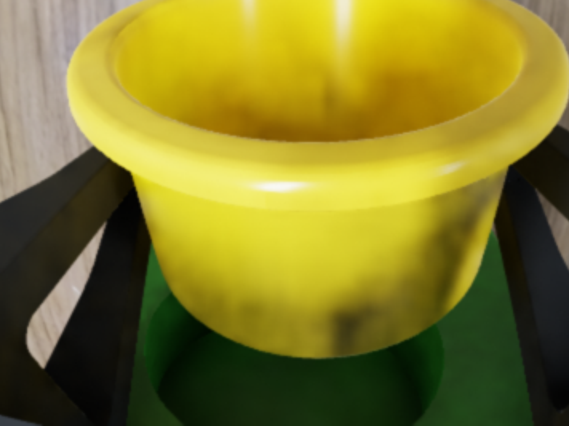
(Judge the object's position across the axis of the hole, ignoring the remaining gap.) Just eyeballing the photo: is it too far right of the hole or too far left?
It's too far right.

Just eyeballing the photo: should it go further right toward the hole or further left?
It should go further left.

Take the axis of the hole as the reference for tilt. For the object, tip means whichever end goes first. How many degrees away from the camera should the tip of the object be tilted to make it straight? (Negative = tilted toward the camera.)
-5°

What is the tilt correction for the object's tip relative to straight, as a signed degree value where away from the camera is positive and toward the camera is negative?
-5°

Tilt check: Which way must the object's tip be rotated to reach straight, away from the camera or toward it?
The tip must be rotated 5° toward the camera.

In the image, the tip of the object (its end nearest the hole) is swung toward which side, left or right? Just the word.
right

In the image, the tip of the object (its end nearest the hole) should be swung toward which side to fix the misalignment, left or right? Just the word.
left
